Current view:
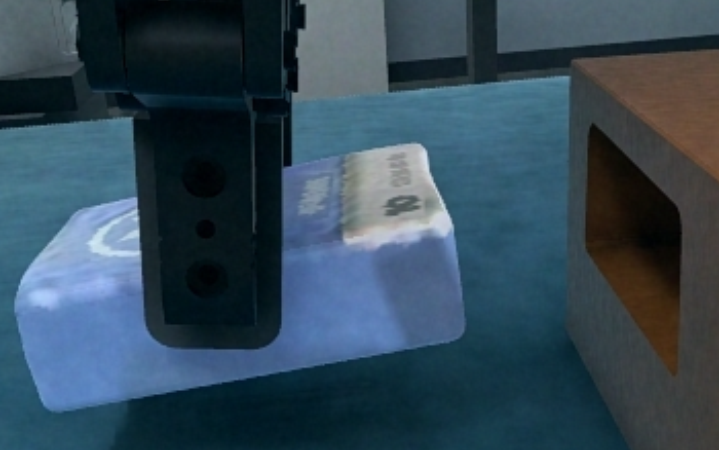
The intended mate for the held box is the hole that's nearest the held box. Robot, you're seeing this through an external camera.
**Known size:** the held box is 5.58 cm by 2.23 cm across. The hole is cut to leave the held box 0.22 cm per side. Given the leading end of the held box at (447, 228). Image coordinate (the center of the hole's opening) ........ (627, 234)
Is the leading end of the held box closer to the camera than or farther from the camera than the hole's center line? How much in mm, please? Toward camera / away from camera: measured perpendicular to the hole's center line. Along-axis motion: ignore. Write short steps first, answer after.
Leading end at (447, 228), hole at (627, 234)
Gap along the axis ≈ 29.1 mm
Pushed straight in, it lands at (600, 216)
Its miss has a component of 26.0 px farther from the camera
Scale that way ≈ 1.4 px/mm
Offset = 26.0 / 1.4 = 18.6 mm
Answer: 18.6 mm farther
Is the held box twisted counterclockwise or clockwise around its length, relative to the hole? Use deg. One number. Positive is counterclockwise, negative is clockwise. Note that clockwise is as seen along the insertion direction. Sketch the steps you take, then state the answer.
Across its leading end, its midline runs from (438, 175) to (456, 278)
Matched to the hole, that would run from (438, 175) to (456, 278)
So it's rolled about 0°
Answer: 0
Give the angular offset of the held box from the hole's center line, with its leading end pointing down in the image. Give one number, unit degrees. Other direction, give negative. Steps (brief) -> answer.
Leading end at (447, 228)
50 mm back along its center line: (188, 279)
If it were straight, that would be at (180, 248)
The difference has a component of 31.4 px down in the image
At about 5.35 px/mm, that's 31.4 / 5.35 = 5.9 mm
Its back end leans asin(5.9 / 50) = 7° that way, so its leading end points up in the image
Answer: -7
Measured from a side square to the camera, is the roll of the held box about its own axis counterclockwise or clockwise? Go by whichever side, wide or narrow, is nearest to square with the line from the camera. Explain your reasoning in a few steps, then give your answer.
Across its leading end, its midline runs from (438, 175) to (456, 278)
Square to the camera, that would run from (437, 173) to (457, 282)
So it's rolled about 19° clockwise
Answer: Clockwise
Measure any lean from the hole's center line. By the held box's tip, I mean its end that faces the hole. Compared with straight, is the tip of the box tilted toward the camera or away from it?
The tip is tilted 3° toward the camera.
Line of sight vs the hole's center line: 75°
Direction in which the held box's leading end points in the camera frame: [0.98, -0.19, -0.03]
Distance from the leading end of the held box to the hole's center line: 18.8 mm
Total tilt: 8°
